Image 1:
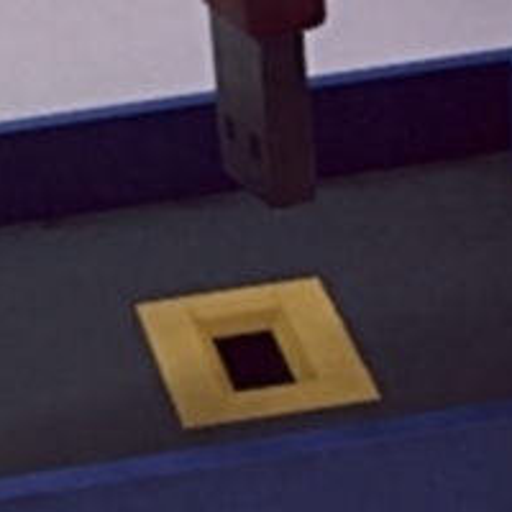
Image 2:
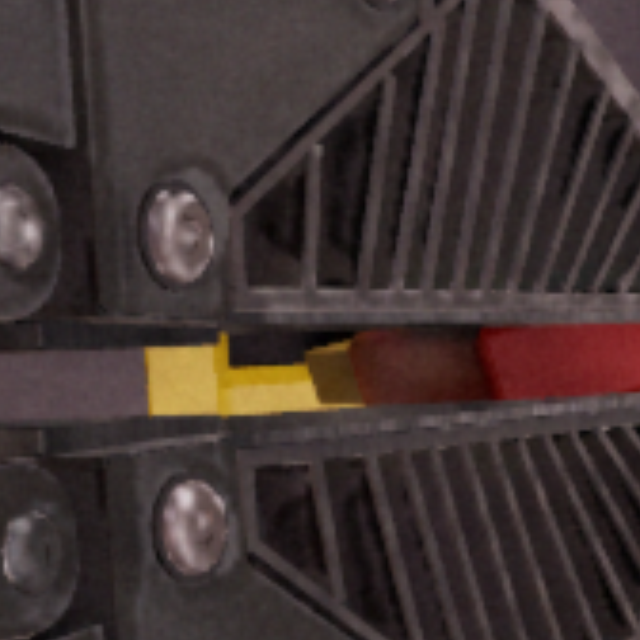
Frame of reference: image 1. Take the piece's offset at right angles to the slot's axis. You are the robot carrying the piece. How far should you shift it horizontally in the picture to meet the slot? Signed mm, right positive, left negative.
-2 mm
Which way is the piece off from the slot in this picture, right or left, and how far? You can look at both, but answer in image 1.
Right, 2 mm
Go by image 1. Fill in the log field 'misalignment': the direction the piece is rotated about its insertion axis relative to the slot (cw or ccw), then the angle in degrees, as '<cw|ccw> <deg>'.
ccw 12
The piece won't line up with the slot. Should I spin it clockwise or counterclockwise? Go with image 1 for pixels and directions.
Spin it 12° clockwise.
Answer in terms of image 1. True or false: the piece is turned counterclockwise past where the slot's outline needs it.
True
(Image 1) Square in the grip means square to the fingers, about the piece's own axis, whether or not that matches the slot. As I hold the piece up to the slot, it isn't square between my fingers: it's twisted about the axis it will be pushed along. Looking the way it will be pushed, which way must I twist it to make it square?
Clockwise
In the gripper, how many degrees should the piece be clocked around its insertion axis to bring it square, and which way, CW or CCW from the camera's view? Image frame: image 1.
13° CW
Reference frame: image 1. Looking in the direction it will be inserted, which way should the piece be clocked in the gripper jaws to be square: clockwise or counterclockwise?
Clockwise
